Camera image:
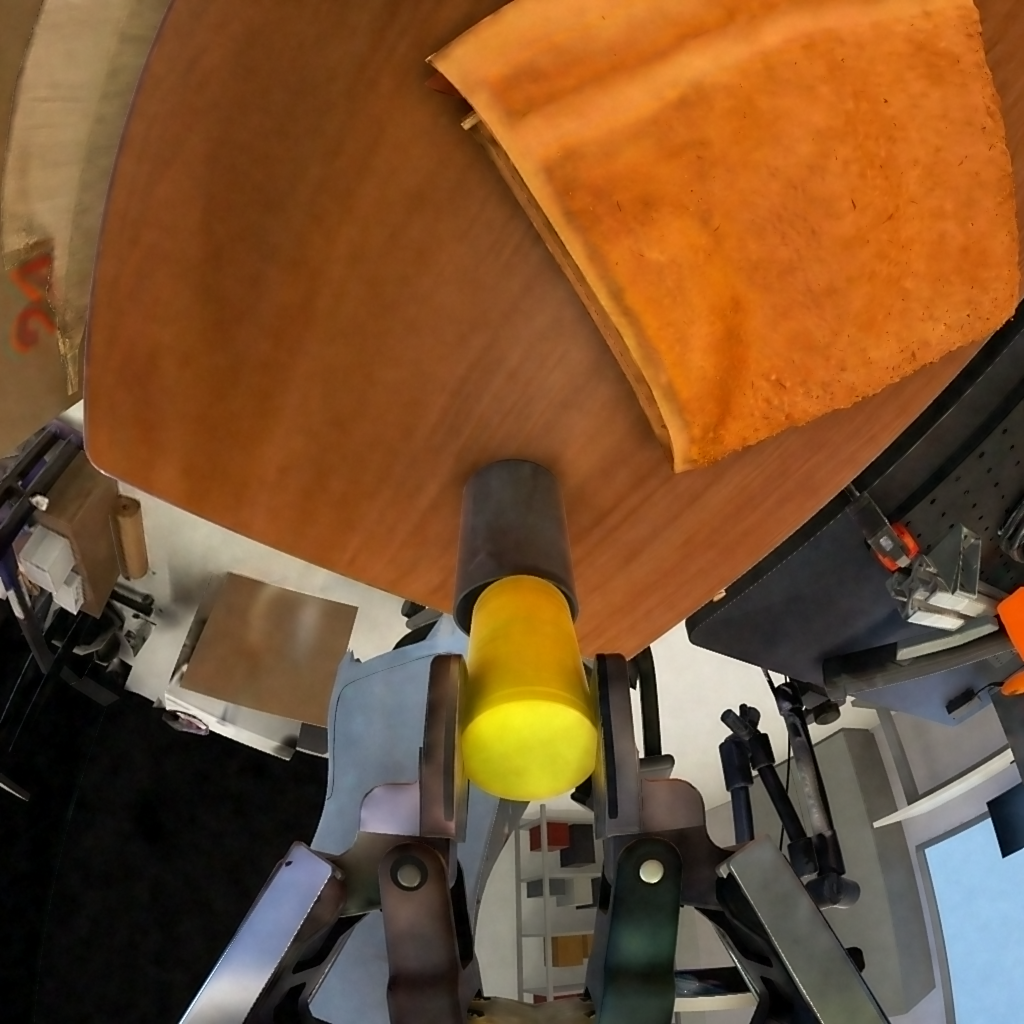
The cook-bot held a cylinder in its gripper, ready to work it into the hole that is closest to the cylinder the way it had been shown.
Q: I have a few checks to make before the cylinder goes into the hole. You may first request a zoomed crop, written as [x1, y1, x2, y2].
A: [320, 410, 770, 860]
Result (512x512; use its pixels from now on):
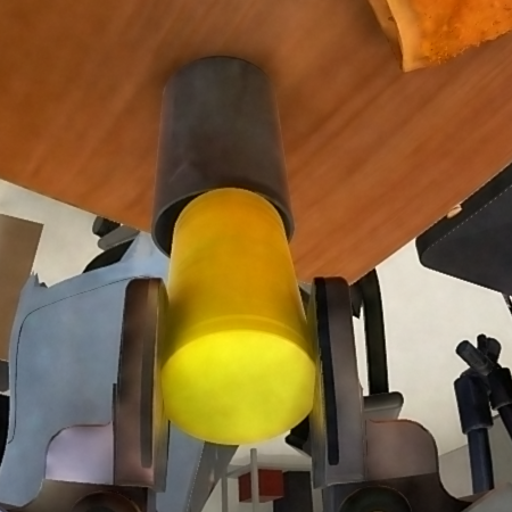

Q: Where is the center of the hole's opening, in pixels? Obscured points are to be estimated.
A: (222, 233)

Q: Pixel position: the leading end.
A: (229, 238)

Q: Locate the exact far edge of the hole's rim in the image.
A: (223, 269)

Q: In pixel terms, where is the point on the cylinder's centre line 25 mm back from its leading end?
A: (232, 290)

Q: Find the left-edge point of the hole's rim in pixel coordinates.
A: (154, 235)

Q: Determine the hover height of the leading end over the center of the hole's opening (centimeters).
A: 1.43

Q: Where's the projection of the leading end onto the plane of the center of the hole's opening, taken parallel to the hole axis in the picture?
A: (227, 196)

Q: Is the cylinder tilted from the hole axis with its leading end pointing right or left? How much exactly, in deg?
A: 1° left

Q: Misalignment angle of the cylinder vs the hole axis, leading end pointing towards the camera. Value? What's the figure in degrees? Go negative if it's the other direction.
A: -26

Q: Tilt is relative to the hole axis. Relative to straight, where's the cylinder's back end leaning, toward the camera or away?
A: It's leaning toward the camera.

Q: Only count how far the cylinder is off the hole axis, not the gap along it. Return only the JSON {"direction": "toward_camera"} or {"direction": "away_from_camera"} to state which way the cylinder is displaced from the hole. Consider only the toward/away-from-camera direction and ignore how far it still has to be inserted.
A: {"direction": "toward_camera"}
